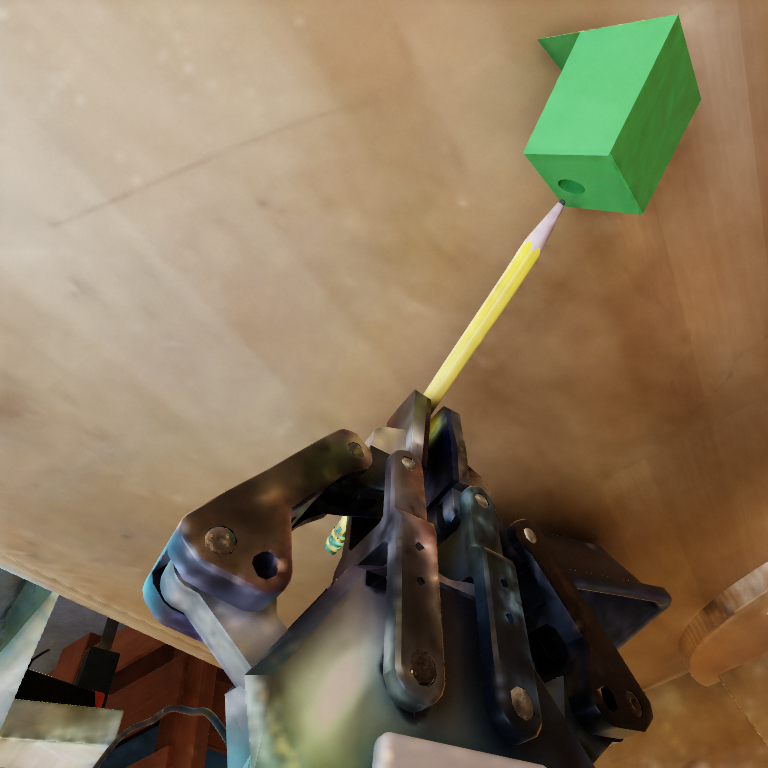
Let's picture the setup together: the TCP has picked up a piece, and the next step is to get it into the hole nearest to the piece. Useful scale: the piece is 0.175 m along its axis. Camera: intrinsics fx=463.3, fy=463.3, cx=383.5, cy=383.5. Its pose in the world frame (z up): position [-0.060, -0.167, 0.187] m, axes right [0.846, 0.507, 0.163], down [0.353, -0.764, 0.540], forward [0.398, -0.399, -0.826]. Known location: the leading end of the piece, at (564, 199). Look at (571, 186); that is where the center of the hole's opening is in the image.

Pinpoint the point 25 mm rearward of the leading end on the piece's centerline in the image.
(517, 268)
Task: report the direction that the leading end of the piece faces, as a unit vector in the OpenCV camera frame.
[0.48, -0.78, -0.41]
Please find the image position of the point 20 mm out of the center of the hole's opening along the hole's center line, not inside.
(541, 247)
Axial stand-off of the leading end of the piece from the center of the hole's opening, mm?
2.2 mm
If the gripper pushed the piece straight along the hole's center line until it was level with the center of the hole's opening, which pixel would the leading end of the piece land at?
(567, 193)
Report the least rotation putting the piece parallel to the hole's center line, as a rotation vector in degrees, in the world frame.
[-20, -1, -2]
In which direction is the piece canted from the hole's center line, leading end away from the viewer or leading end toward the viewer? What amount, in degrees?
17.5 degrees toward
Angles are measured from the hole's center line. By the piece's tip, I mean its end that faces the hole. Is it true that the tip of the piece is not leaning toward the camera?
No
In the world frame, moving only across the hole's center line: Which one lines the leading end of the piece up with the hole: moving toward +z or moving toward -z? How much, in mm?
4.2 mm +z
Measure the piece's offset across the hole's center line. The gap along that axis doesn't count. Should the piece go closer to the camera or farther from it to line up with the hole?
Closer
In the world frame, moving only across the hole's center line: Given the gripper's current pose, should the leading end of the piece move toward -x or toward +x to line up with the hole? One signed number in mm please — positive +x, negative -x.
-2.6
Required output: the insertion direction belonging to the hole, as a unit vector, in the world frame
[0.00, 0.94, -0.34]
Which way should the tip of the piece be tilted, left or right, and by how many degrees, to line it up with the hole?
Left, 9.1 degrees
